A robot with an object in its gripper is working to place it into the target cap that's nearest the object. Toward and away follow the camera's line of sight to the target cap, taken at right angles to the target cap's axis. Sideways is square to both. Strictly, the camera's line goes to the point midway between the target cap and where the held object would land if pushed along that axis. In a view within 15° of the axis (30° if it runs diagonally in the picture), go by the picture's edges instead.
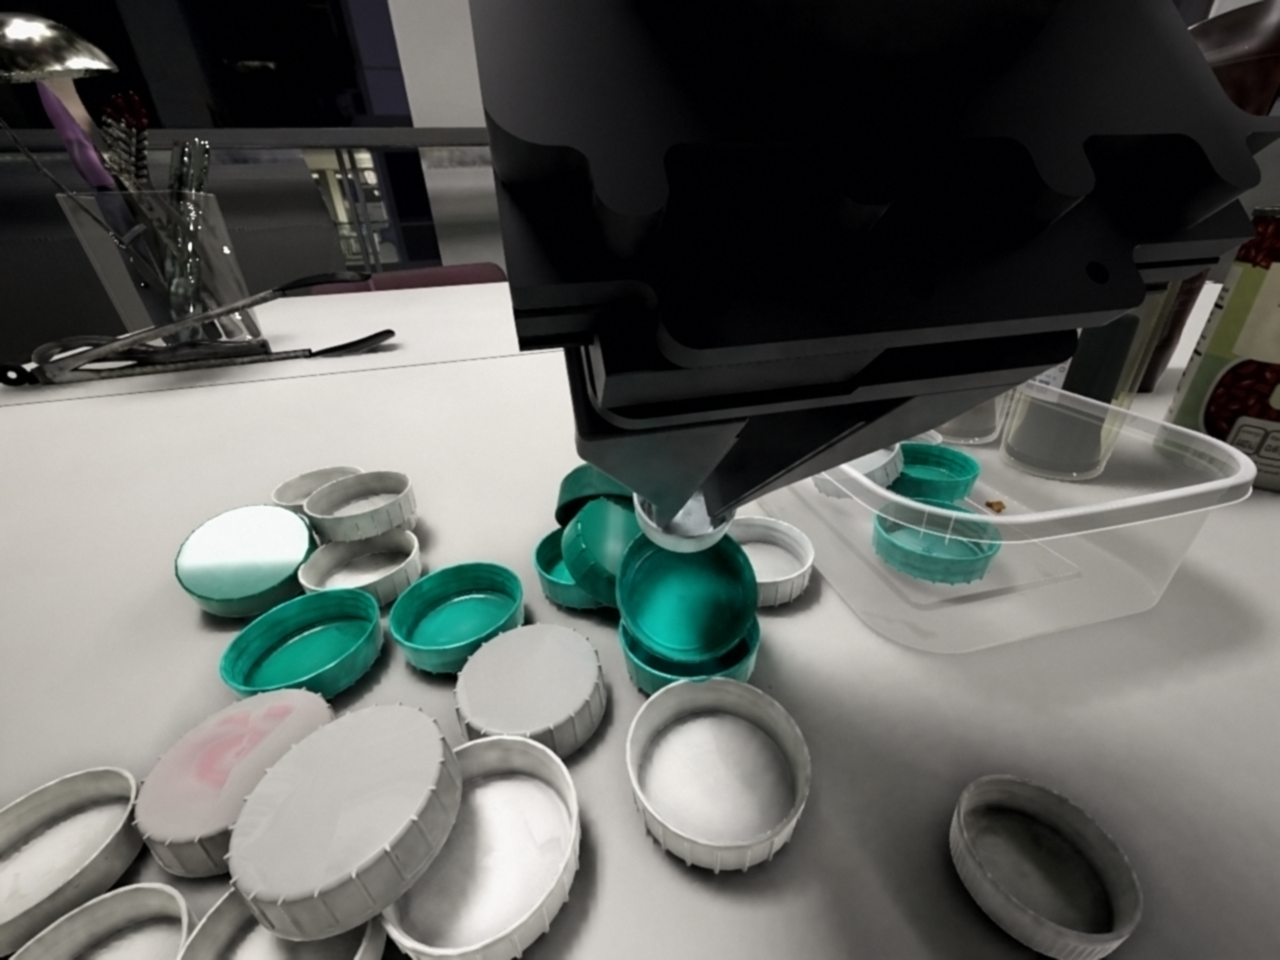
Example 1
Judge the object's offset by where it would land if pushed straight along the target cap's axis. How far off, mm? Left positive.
9.9 mm
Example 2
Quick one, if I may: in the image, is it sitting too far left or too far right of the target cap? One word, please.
left
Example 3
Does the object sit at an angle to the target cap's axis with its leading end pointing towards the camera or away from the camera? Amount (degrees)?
Towards, 8°
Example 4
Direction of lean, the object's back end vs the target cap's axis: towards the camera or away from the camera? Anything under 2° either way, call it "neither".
Away
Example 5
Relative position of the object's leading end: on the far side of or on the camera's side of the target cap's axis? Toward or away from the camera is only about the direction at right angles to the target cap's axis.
Far side
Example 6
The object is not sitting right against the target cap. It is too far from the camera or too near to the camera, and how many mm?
Too far from the camera, by 14.5 mm.
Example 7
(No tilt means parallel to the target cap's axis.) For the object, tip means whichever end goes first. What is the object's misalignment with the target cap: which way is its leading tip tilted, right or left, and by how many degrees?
Right, 7 degrees
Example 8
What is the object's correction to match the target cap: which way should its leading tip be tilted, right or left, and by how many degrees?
Left, 7 degrees
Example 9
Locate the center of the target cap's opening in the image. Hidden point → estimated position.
x=687, y=585
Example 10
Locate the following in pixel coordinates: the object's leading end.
x=682, y=513
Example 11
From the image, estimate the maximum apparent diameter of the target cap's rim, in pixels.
140 px
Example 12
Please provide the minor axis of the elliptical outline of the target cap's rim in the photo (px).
130 px
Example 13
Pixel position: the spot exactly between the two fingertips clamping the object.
x=684, y=499
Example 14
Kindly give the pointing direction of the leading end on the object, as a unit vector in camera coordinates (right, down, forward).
[-0.03, 0.60, 0.80]
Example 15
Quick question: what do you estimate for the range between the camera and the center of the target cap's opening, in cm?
14.9 cm
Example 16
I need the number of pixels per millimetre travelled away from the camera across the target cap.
3.4
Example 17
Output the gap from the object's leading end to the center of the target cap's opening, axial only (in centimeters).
1.07 cm
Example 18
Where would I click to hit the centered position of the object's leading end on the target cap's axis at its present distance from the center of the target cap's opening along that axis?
x=693, y=574
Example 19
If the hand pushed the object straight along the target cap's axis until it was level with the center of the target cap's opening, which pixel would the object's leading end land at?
x=676, y=527
